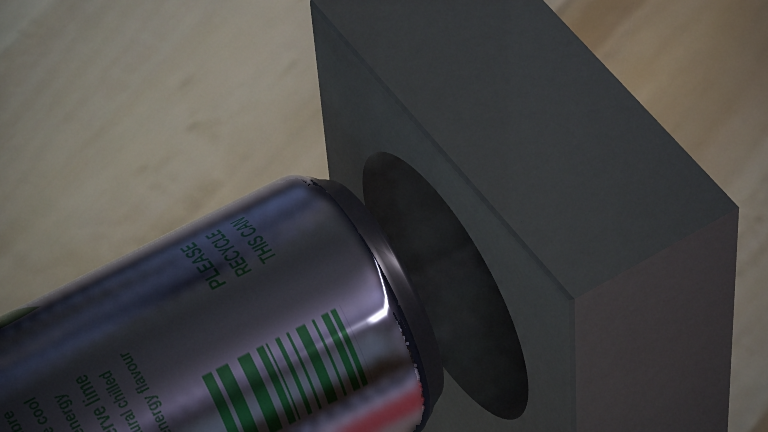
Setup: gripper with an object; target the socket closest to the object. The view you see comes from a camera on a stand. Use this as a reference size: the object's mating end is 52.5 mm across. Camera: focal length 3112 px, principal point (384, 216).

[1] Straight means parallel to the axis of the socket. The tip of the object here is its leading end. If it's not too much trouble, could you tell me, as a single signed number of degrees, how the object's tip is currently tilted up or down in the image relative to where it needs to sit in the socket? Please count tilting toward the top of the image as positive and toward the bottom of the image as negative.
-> -1.6°

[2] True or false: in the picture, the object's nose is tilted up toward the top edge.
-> False

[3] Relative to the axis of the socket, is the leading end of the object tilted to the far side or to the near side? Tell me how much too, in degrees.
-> 2.2° to the near side

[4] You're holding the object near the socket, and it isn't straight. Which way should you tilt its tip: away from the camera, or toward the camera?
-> away

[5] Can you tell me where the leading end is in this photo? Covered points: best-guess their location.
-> (383, 289)

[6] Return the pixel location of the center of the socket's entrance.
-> (443, 286)

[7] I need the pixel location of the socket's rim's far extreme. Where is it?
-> (404, 307)

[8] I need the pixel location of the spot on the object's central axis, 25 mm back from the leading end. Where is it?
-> (262, 350)

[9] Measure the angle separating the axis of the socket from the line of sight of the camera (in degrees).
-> 72.2

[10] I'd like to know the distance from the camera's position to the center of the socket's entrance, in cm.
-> 56.5 cm

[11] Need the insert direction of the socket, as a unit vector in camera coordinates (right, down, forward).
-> [0.84, -0.45, 0.30]

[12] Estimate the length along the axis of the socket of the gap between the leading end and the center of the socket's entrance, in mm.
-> 10.5

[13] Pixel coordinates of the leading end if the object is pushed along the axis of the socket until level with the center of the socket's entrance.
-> (431, 262)

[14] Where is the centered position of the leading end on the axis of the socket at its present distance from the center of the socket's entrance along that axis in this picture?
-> (394, 313)
